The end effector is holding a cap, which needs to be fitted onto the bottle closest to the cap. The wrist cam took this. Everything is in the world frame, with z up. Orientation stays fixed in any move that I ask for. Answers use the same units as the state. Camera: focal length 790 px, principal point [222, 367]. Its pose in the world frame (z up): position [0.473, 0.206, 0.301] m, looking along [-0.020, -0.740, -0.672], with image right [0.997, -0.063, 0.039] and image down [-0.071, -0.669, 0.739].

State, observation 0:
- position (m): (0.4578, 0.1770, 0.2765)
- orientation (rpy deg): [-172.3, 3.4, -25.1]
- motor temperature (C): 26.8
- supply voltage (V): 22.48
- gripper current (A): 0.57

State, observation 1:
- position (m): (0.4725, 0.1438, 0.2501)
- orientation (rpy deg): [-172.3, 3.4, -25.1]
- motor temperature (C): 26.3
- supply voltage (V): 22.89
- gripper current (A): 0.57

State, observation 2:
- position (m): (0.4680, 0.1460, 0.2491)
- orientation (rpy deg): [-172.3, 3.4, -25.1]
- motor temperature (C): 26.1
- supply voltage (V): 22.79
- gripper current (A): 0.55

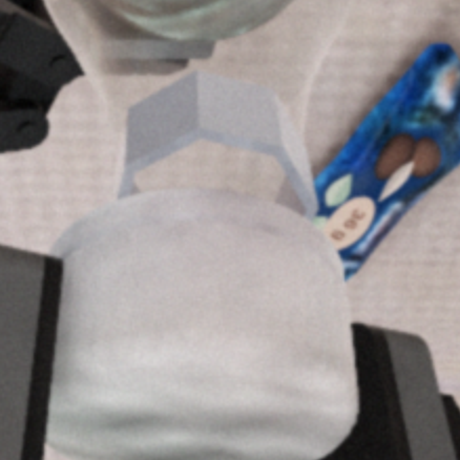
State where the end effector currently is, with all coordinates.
(0.4680, 0.1460, 0.2491)

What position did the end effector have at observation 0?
(0.4578, 0.1770, 0.2765)

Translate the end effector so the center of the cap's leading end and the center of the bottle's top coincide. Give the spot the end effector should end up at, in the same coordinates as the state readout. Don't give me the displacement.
(0.4701, 0.1416, 0.2319)
